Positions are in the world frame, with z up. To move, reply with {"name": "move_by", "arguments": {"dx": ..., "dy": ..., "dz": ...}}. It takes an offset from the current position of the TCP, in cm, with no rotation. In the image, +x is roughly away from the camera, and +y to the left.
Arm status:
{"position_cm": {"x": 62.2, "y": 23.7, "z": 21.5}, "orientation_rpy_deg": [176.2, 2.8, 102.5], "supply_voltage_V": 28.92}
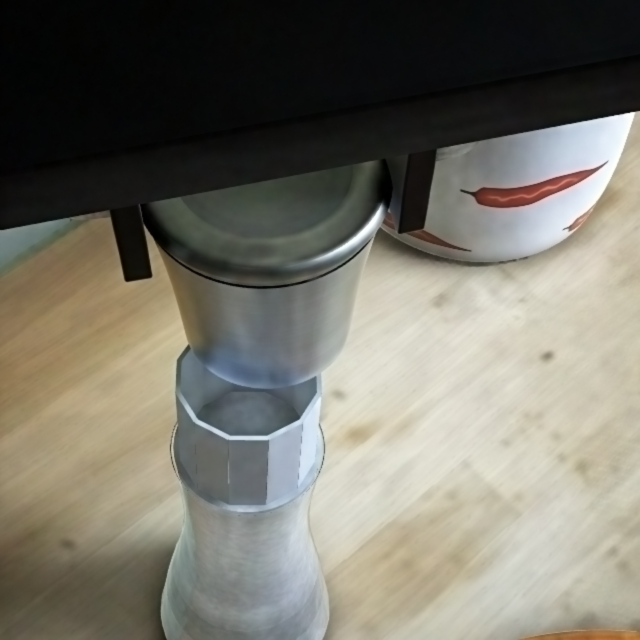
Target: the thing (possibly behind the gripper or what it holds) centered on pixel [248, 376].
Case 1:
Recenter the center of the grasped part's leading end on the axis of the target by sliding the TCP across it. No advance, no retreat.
{"name": "move_by", "arguments": {"dx": -1.6, "dy": 0.5, "dz": 0.0}}
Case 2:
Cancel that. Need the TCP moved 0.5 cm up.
{"name": "move_by", "arguments": {"dx": 0.0, "dy": 0.0, "dz": 0.5}}
